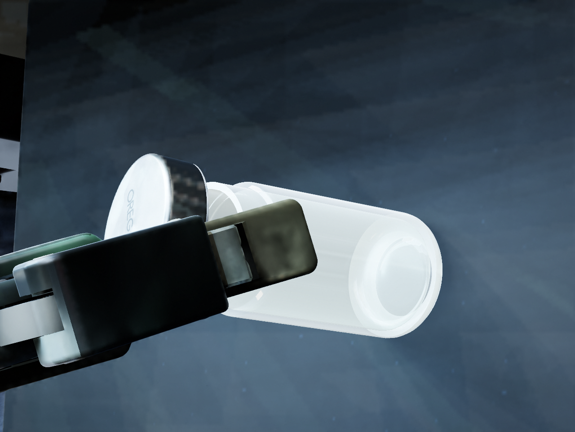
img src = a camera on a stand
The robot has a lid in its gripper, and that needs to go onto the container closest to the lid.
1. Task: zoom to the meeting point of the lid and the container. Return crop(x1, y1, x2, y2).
crop(50, 100, 380, 430)
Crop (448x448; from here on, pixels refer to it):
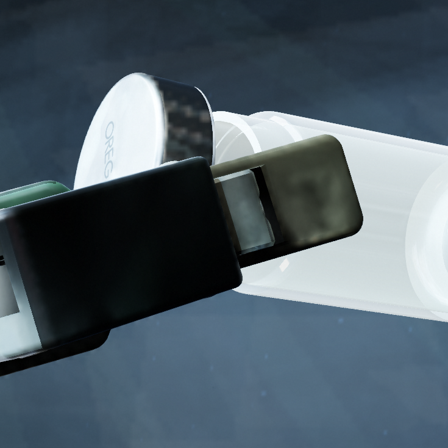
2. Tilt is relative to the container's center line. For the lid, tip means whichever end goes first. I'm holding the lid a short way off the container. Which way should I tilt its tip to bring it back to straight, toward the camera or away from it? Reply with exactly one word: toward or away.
away
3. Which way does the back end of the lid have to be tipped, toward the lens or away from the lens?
Toward the lens
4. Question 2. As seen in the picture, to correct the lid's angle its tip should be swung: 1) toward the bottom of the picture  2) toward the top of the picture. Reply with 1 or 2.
2
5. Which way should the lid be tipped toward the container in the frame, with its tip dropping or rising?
rising
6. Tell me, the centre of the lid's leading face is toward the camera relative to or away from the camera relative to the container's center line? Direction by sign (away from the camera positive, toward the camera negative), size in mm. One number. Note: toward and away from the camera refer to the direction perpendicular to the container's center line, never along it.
-17.3
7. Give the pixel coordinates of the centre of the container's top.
x=210, y=194
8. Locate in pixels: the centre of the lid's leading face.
x=169, y=184
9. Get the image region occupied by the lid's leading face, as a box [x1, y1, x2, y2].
[125, 85, 216, 284]
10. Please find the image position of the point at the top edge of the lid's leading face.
x=191, y=85
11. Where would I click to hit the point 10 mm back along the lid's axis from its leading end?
x=128, y=174
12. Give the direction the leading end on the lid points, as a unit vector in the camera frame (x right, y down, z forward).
[0.87, 0.21, 0.45]
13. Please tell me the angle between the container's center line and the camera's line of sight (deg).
50.9
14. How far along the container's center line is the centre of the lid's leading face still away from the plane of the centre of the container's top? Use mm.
25.7 mm
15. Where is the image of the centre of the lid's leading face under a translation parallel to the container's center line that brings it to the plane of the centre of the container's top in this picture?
x=258, y=199
